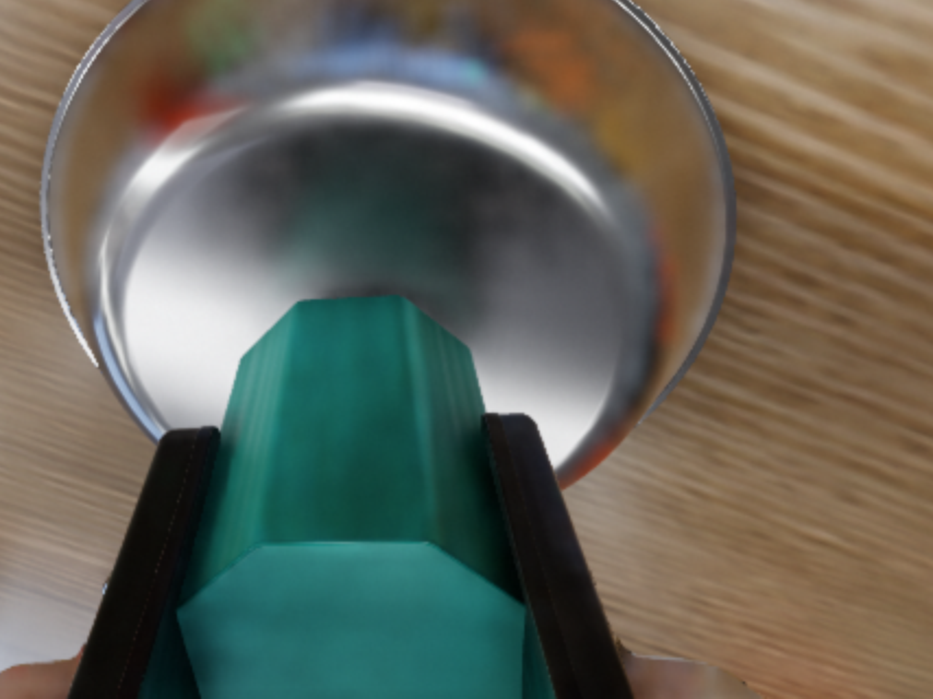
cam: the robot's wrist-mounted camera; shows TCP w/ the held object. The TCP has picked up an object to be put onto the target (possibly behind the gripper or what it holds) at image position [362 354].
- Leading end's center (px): [356, 390]
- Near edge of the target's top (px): [382, 90]
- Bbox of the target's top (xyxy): [98, 93, 652, 538]
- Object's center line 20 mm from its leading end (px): [356, 495]
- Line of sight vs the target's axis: 40°
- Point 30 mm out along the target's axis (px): [350, 521]
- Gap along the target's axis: 3 mm
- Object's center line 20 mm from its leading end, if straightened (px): [348, 498]
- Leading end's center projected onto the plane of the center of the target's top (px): [357, 377]

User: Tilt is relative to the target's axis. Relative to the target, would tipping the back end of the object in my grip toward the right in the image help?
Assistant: No

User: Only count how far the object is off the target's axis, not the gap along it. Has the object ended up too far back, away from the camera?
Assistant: Yes

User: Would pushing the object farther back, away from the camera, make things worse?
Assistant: Yes

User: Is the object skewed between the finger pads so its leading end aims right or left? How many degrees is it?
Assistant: 0°
